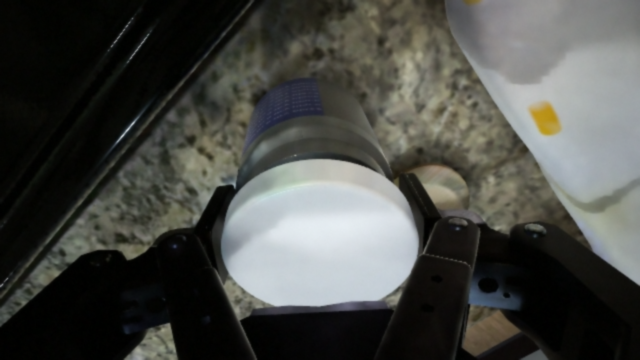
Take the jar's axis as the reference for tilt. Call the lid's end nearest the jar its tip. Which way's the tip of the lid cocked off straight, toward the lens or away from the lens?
Toward

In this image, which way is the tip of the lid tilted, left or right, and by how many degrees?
Right, 3.2 degrees

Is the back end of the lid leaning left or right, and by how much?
Left, 3.2°

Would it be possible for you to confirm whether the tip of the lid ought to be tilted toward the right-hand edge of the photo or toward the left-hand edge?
It ought to be tilted toward the left-hand edge.
